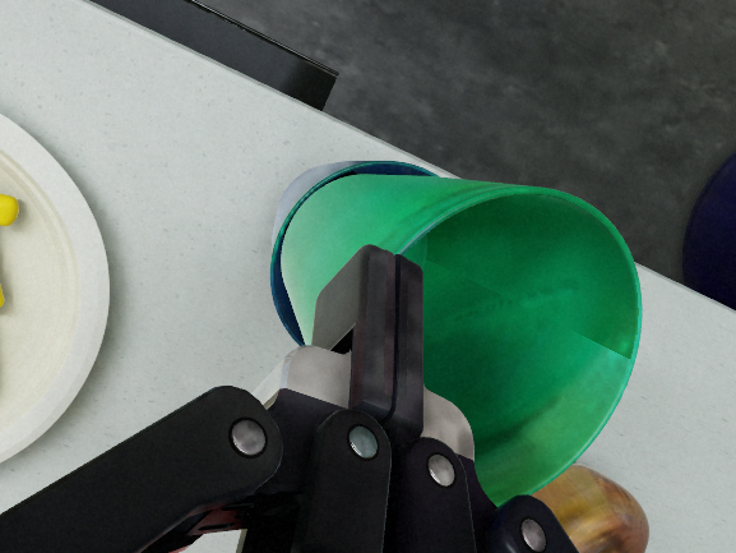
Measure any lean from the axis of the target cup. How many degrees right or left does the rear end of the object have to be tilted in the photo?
9° left.
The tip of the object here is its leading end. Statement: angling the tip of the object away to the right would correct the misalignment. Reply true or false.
true
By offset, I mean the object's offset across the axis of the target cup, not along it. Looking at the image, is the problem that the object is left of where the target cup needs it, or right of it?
It's left of it.
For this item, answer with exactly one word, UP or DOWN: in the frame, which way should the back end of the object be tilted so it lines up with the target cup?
UP
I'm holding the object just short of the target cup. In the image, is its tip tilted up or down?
Up
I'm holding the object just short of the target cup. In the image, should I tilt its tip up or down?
Down
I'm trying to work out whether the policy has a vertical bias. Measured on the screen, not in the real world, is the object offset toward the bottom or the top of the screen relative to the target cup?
Top
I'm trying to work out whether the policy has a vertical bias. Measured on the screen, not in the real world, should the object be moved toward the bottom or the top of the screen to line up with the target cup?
Bottom
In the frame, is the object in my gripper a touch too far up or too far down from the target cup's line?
up
